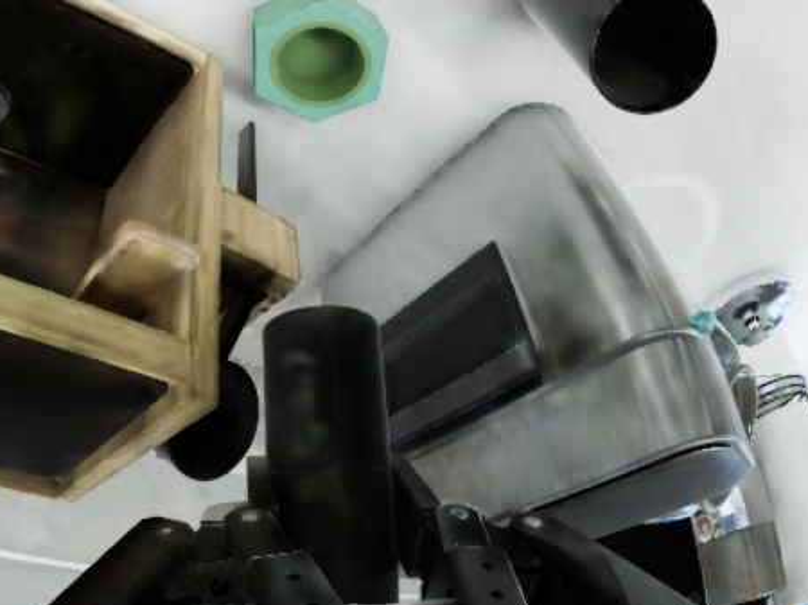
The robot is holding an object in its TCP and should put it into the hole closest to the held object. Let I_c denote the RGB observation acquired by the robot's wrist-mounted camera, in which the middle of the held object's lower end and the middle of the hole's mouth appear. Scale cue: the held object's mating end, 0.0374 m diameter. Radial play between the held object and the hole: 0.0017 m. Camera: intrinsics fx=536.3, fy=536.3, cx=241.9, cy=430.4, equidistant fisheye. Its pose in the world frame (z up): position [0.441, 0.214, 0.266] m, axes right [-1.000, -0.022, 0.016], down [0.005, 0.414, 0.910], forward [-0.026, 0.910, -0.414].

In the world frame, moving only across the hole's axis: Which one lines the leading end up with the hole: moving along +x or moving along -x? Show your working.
Move right ≈ 18.1 mm, along [-0.96, -0.27, 0.00]
Move farther from the camera ≈ -20.2 mm, along [-0.27, 0.96, 0.00]
x: 18.1 × -0.96 + -20.2 × -0.27 = -11.9 mm
Answer: -x
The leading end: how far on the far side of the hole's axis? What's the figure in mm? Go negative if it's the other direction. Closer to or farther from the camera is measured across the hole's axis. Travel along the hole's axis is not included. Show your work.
Leading end at (320, 330), hole at (320, 65)
Gap along the axis ≈ 135.3 mm
Pushed straight in, it lands at (290, 106)
Its miss has a component of 35.5 px farther from the camera
Scale that way ≈ 1.76 px/mm
Offset = 35.5 / 1.76 = 20.2 mm
Answer: +20.2
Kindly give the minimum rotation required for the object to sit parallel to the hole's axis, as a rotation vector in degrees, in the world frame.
[11, 0, 0]
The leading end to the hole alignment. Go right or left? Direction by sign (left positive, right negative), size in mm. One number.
-18.1
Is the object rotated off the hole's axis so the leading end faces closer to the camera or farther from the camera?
closer
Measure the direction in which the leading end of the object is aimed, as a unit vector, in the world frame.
[0.00, -0.20, -0.98]
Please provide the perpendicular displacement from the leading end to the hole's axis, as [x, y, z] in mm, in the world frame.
[-12.0, -24.4, 0.0]
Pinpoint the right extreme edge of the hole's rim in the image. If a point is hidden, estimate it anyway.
(364, 59)
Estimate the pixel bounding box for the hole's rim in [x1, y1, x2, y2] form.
[275, 27, 364, 101]
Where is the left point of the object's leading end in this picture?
(263, 335)
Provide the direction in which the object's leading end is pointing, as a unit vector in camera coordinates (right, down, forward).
[-0.02, -0.97, 0.23]
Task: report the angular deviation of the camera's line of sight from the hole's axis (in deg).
28°
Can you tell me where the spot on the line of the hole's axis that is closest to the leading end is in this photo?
(373, 282)
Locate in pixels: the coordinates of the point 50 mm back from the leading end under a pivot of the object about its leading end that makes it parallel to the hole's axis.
(334, 478)
